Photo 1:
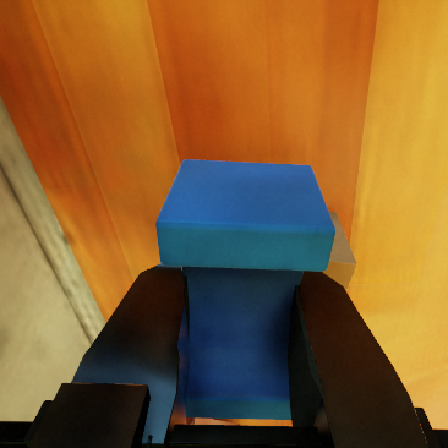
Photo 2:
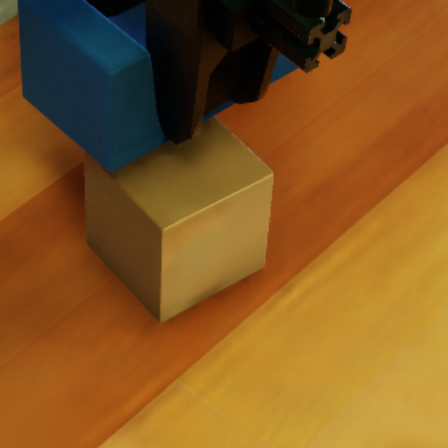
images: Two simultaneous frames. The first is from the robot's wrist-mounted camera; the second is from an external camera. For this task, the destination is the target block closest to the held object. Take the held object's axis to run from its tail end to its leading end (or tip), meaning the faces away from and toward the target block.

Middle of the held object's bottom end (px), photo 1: (242, 264)
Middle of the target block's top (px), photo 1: (298, 295)
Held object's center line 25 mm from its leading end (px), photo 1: (241, 334)
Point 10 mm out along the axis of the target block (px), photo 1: (302, 319)
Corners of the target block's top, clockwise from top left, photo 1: (259, 252), (359, 263), (331, 331), (245, 323)
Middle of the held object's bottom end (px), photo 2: (173, 78)
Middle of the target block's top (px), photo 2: (178, 159)
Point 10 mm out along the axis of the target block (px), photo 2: (179, 125)
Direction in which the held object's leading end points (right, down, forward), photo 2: [-0.10, 0.65, 0.76]
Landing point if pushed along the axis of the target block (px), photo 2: (172, 87)
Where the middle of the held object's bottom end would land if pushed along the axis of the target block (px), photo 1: (243, 258)
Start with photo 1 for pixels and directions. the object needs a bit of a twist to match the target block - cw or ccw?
cw
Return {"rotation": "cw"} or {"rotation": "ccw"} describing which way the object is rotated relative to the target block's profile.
{"rotation": "ccw"}
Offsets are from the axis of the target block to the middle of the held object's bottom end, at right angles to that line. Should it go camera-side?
No.
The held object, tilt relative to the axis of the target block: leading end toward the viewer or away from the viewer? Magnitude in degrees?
Away, 1°
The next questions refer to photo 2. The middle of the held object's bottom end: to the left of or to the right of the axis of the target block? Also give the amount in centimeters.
Left, 0.18 cm
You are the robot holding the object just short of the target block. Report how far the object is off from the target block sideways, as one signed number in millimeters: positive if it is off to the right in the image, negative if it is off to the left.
-1.8 mm
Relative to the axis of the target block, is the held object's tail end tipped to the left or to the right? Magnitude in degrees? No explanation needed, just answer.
Right, 1°
